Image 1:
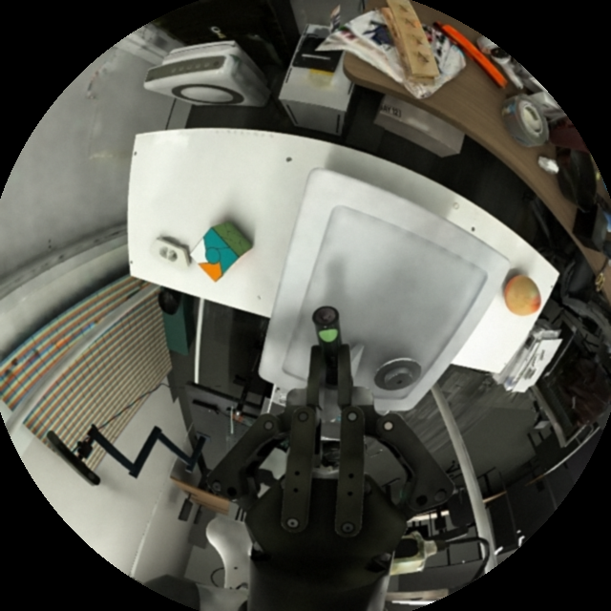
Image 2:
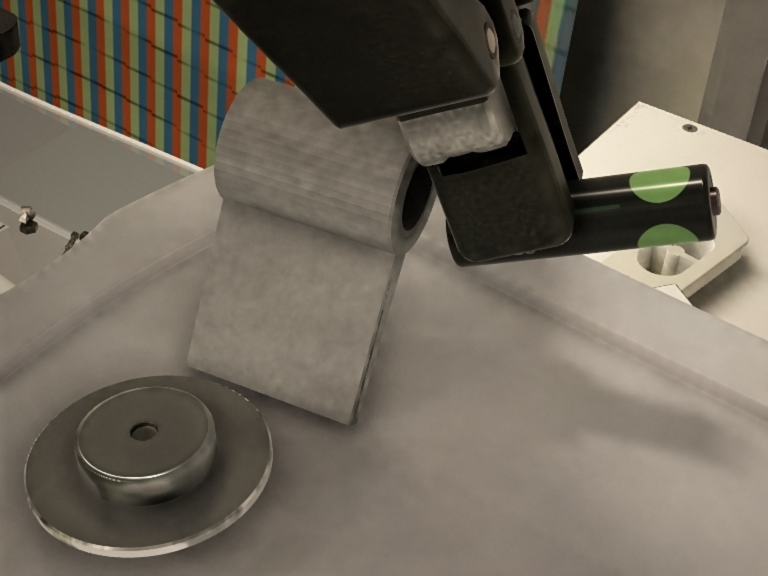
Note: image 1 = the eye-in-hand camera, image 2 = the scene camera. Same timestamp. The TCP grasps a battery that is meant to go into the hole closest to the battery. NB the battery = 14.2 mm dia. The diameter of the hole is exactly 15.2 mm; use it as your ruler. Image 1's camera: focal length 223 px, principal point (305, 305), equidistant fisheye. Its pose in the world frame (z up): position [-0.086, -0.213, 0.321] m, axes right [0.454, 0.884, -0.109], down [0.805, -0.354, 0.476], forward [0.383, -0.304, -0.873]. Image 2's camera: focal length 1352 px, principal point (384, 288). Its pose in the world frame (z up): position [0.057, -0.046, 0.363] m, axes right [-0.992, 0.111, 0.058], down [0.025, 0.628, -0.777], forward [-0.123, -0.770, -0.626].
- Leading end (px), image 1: (333, 360)
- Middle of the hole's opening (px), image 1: (333, 376)
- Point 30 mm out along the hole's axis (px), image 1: (340, 342)
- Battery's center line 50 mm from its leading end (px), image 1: (325, 314)
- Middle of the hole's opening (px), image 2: (418, 193)
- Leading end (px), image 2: (454, 231)
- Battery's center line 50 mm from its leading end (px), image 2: (715, 201)
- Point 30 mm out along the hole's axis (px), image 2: (565, 238)
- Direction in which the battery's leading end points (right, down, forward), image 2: [-0.94, 0.10, 0.32]
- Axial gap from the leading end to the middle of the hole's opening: 7.7 mm
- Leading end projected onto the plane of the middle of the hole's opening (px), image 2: (418, 220)
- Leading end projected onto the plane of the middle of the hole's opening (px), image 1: (332, 368)
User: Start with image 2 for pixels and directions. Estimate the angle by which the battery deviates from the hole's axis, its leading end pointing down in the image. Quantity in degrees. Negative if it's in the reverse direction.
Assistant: 23
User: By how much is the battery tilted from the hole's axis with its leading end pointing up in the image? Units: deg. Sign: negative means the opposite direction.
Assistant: -23
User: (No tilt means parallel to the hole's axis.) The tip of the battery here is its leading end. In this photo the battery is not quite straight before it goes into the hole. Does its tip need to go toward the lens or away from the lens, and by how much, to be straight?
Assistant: Toward the lens, 2°
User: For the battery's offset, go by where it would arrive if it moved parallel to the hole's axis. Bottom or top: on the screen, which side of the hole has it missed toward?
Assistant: bottom
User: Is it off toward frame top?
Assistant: No
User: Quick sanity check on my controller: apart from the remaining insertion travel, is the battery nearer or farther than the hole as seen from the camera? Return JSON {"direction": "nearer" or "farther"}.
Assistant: {"direction": "farther"}
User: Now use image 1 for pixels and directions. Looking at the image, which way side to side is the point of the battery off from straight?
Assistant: Right
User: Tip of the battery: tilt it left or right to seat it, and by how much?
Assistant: Left by 10°
